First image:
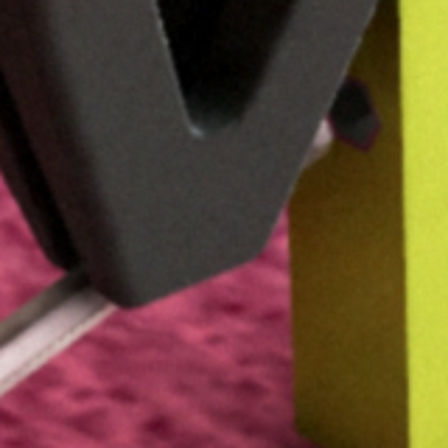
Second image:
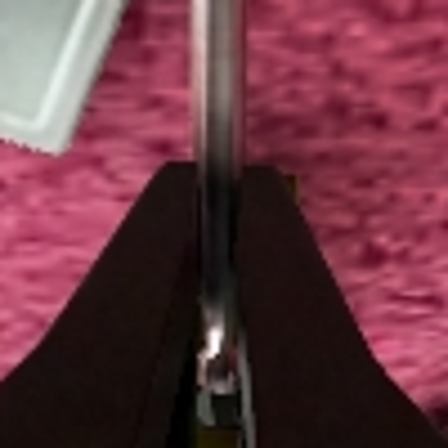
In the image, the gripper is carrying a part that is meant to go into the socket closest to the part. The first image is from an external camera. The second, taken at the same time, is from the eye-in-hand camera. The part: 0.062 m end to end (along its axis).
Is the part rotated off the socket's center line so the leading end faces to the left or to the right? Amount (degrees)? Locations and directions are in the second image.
Left, 6.2 degrees

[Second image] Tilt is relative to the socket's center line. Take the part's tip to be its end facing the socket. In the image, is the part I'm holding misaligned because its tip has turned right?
No

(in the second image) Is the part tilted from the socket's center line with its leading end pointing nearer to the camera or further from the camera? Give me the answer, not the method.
Nearer
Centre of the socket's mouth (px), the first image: [349, 110]
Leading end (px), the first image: [318, 123]
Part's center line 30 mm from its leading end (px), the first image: [28, 339]
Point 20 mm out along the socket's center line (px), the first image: [163, 209]
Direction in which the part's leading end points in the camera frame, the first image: [0.76, -0.55, 0.35]
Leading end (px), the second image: [220, 384]
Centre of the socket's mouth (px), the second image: [222, 404]
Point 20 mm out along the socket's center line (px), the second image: [200, 257]
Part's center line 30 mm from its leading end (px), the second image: [218, 91]
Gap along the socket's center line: 3 mm
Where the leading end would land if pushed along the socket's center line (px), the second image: [223, 406]
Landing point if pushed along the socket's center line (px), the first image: [348, 107]
